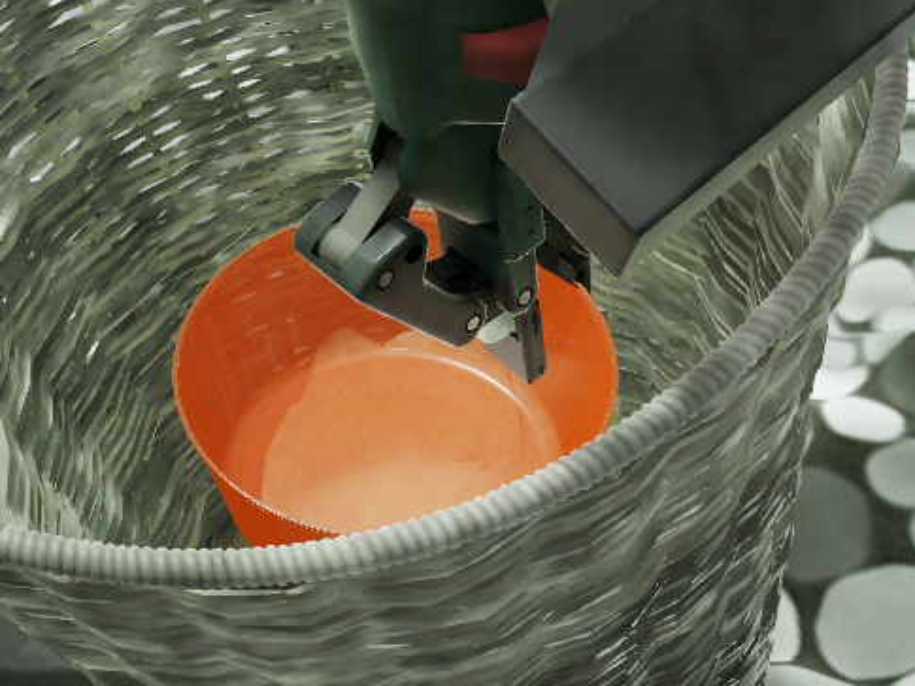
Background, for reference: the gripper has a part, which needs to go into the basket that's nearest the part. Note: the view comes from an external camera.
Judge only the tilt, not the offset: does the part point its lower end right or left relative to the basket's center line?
Left
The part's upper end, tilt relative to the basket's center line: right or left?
Right
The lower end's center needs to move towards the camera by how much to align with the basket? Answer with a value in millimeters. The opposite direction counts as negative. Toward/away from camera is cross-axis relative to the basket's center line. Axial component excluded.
-21.1
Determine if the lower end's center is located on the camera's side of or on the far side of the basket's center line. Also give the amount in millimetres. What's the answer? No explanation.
Camera's side, 21.1 mm
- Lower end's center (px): [394, 470]
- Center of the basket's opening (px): [408, 429]
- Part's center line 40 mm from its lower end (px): [397, 378]
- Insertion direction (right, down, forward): [0.01, 0.70, 0.71]
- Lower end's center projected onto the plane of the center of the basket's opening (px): [397, 488]
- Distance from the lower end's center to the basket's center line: 21.8 mm
